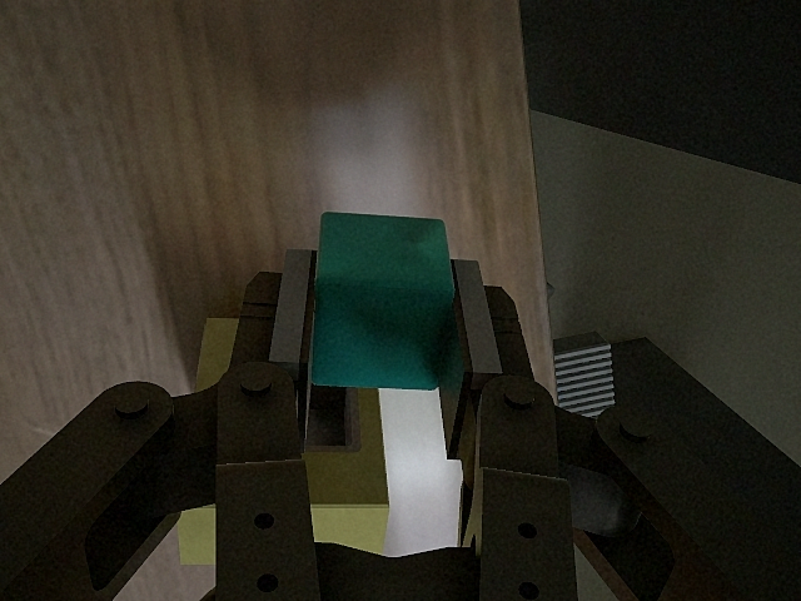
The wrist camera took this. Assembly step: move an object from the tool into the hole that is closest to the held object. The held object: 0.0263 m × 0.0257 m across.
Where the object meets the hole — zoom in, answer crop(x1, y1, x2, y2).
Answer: crop(120, 60, 610, 550)
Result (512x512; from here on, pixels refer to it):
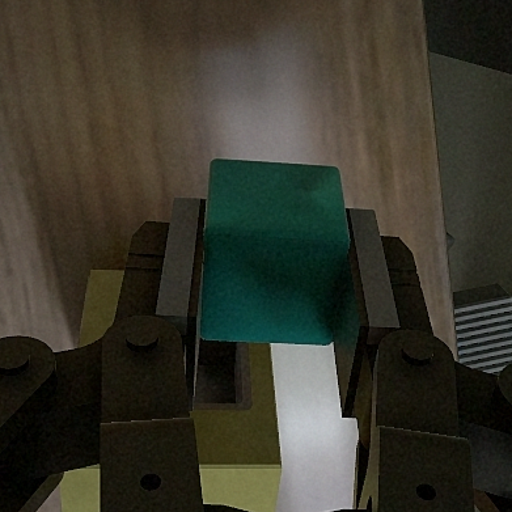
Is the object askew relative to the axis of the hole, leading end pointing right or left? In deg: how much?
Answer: Right, 1 deg
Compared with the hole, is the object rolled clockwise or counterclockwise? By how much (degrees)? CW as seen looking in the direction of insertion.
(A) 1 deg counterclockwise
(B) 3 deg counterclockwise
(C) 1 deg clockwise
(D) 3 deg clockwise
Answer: D
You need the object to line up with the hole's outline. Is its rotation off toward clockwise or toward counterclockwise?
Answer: It's off toward clockwise.
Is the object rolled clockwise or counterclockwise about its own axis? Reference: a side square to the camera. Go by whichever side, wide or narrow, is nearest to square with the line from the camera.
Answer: Counterclockwise
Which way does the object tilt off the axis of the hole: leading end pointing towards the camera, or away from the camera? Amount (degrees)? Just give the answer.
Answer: Towards, 1 deg
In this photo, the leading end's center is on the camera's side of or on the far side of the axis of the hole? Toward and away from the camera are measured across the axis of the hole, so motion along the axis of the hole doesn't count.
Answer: Camera's side
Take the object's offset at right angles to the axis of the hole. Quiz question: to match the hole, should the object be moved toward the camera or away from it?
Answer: Away from it
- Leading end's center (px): [265, 303]
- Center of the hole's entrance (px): [180, 358]
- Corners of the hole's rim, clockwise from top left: [123, 316], [238, 319], [243, 403], [114, 402]
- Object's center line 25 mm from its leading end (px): [276, 203]
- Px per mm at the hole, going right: 4.3
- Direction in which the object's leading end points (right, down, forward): [-0.10, 0.79, 0.60]
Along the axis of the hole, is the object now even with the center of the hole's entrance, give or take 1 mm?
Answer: No
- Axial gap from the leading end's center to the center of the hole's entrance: 26.5 mm
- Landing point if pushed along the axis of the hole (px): [254, 390]
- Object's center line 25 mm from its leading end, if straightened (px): [277, 204]
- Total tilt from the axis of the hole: 1 deg
